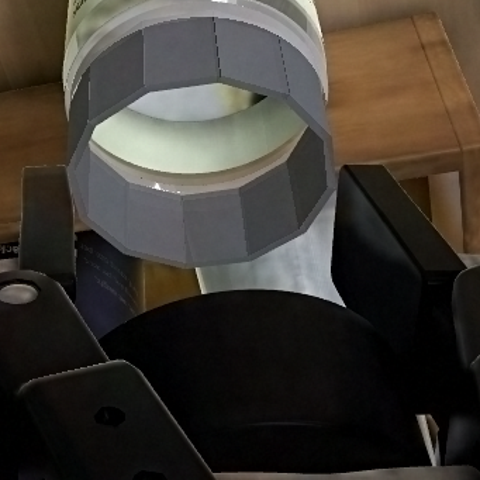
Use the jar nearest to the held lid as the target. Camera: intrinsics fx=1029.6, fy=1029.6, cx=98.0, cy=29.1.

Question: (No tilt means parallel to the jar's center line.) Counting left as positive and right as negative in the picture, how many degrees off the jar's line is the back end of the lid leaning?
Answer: -4.5°
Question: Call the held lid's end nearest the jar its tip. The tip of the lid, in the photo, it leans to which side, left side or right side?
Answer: left
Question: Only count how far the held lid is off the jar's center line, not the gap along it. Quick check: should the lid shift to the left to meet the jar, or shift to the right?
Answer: It should shift to the left.
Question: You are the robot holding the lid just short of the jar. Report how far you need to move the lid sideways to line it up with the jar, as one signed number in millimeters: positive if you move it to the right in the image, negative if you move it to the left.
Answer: -0.8 mm
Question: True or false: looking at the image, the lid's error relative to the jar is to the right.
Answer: True
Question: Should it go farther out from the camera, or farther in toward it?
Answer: Farther in toward the camera, 12.6 mm.
